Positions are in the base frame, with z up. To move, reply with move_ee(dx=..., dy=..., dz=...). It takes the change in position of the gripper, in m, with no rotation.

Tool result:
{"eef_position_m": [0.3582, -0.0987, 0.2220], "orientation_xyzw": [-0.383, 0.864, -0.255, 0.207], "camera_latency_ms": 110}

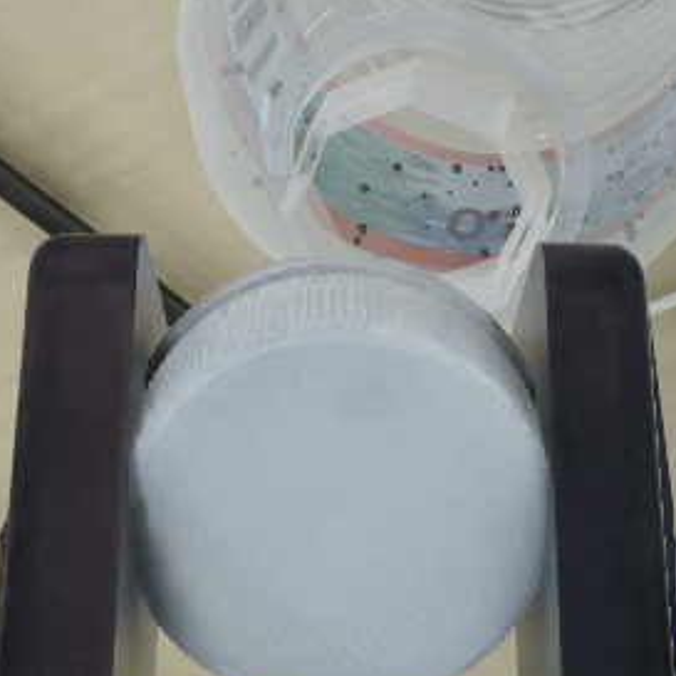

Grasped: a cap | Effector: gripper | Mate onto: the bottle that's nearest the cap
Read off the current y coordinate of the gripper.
-0.0987
